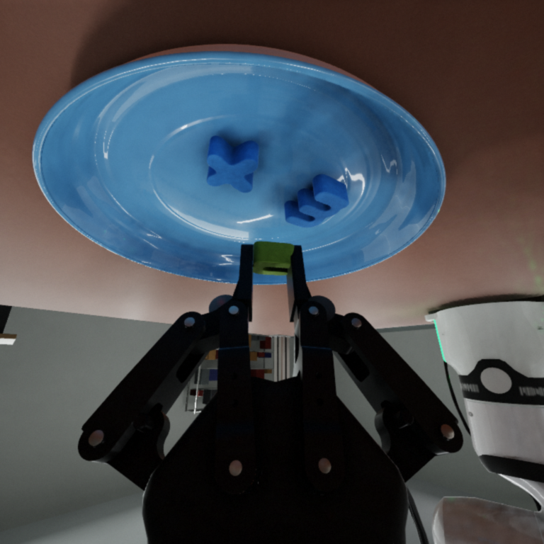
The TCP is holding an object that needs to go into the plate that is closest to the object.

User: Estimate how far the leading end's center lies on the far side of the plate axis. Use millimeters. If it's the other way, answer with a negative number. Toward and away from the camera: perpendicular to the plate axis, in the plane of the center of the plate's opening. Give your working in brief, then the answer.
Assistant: Leading end at (271, 249), plate at (249, 237)
Gap along the axis ≈ 8.7 mm
Pushed straight in, it lands at (271, 236)
Its miss has a component of 2.2 px towards the camera
Scale that way ≈ 0.76 px/mm
Offset = 2.2 / 0.76 = 2.9 mm
So: -2.9

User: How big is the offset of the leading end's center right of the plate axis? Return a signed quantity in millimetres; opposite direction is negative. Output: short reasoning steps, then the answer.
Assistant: Leading end at (271, 249), plate at (249, 237)
Gap along the axis ≈ 8.7 mm
Pushed straight in, it lands at (271, 236)
Its miss has a component of 22.0 px right
Scale that way ≈ 1.69 px/mm
Offset = 22.0 / 1.69 = 13.0 mm
So: 13.0
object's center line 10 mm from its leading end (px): (271, 266)
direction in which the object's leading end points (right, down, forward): [0.01, -0.95, 0.31]
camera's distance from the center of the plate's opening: 16.2 cm
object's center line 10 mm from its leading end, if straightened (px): (271, 265)
